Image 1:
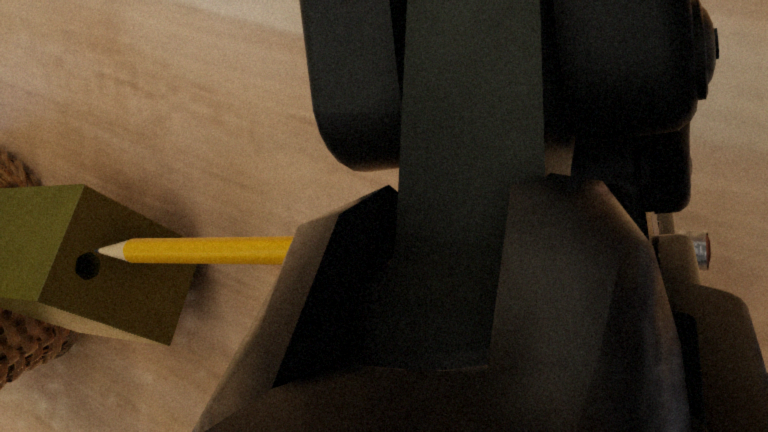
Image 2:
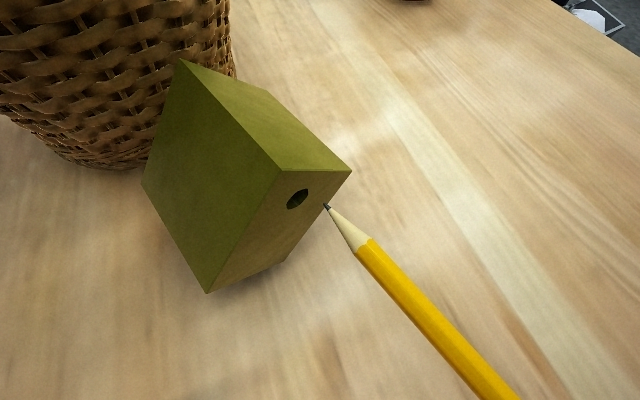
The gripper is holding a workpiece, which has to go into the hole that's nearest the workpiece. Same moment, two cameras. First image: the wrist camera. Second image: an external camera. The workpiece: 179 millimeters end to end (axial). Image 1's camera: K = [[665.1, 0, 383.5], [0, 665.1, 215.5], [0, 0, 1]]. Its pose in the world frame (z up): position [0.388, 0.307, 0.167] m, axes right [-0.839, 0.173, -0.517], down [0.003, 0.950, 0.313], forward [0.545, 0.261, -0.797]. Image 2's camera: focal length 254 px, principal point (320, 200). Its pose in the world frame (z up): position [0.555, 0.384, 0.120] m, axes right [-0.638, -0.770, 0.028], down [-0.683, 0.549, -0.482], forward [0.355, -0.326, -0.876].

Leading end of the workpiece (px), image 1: (94, 250)
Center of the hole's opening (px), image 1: (87, 266)
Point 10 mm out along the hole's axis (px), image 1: (106, 267)
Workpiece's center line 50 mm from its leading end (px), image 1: (209, 250)
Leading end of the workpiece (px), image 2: (323, 202)
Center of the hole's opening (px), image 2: (297, 199)
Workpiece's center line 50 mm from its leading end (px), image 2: (446, 339)
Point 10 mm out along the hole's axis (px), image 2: (317, 221)
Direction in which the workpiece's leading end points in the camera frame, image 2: [-0.64, -0.71, 0.30]
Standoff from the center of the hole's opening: 6.2 mm
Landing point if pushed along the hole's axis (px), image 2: (311, 189)
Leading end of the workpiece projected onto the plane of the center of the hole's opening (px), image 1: (82, 250)
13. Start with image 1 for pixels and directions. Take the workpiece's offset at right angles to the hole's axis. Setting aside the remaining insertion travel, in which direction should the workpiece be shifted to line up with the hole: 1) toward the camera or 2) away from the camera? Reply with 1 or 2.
2
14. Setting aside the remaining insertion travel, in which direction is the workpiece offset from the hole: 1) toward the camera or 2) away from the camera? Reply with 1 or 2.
1
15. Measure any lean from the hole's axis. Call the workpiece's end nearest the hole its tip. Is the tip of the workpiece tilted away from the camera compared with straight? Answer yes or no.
no
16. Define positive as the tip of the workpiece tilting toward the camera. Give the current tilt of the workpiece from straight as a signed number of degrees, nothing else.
3
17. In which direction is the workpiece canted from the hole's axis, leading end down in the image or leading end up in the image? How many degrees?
Down, 1°
